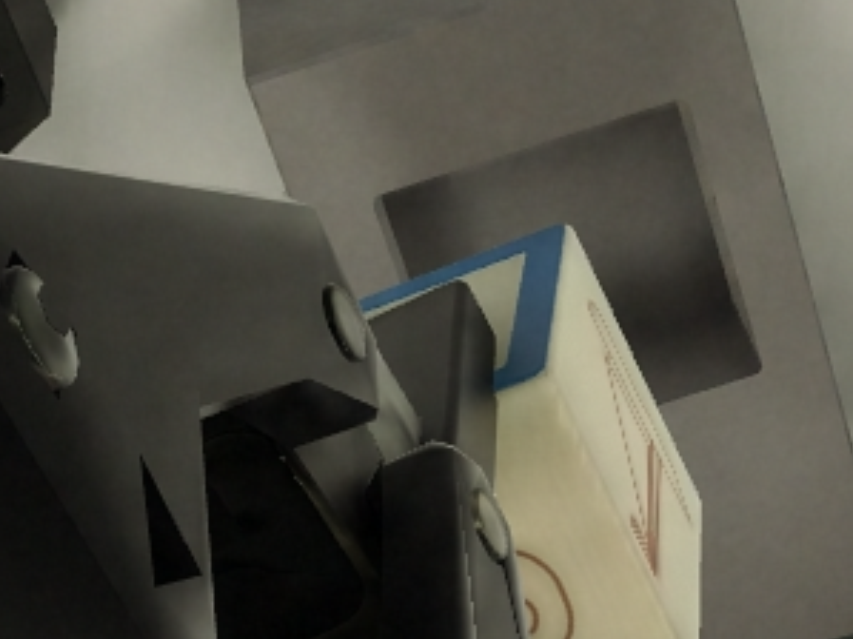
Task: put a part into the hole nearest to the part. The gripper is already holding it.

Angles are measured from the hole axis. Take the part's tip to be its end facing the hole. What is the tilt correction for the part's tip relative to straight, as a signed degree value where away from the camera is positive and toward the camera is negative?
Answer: -6°
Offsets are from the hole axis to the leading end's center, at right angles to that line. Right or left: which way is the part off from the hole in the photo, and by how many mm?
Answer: Left, 11.1 mm
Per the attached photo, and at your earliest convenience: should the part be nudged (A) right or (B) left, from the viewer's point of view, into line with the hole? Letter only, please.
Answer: A
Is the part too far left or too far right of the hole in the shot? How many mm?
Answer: Left, 11.1 mm
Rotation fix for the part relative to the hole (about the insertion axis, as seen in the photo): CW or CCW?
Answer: CW
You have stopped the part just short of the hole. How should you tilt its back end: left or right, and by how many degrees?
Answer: Right, 11°
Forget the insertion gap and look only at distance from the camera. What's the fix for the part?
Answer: Move it away from the camera.
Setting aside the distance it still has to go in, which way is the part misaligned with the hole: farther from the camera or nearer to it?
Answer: Nearer
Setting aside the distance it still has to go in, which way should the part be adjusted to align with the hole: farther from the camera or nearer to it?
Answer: Farther
